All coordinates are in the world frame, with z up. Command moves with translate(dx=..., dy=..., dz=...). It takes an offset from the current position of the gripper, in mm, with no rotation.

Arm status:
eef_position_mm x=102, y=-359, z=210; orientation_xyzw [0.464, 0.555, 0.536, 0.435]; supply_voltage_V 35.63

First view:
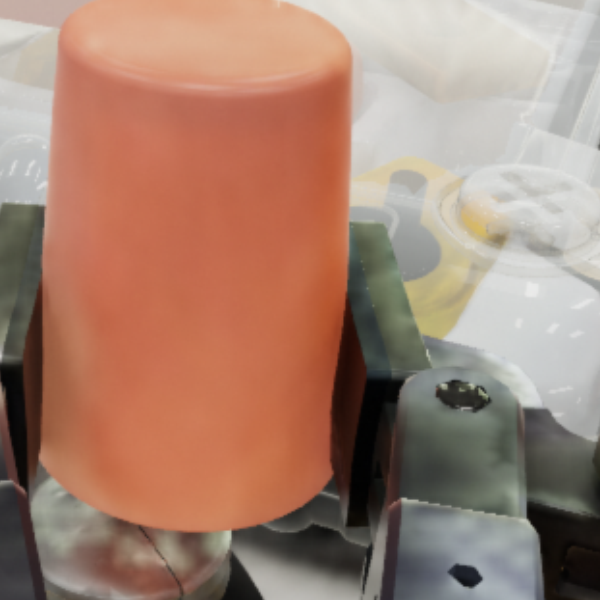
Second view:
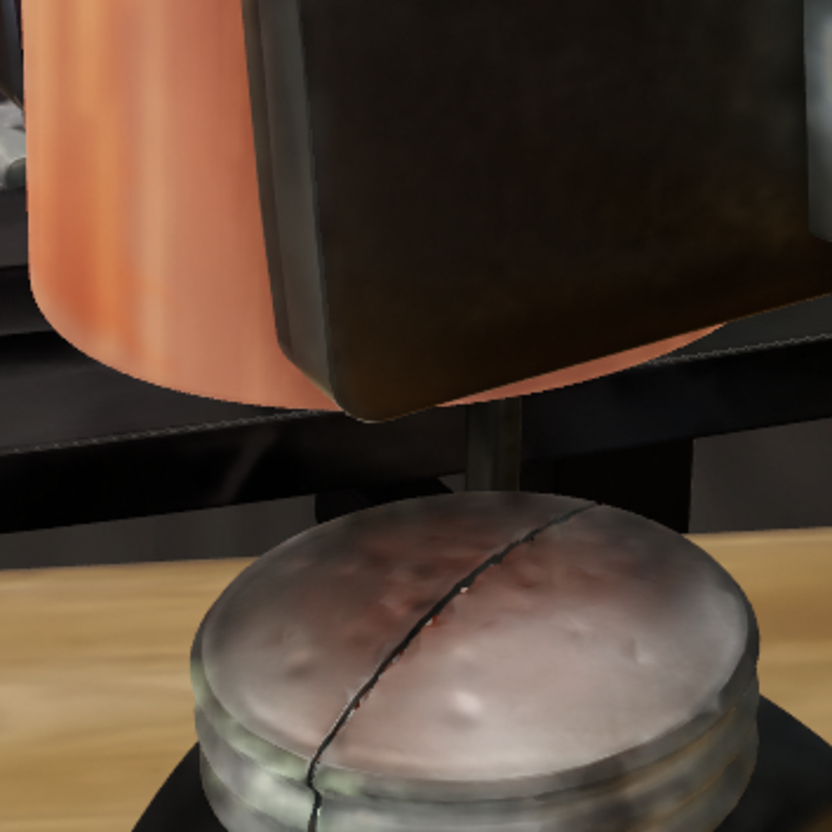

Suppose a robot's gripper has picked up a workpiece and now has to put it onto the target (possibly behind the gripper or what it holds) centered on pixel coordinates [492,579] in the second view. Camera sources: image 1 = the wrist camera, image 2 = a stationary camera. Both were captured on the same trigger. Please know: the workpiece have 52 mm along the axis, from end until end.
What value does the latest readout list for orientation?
[0.464, 0.555, 0.536, 0.435]

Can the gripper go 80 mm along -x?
translate(dx=-80, dy=0, dz=0)
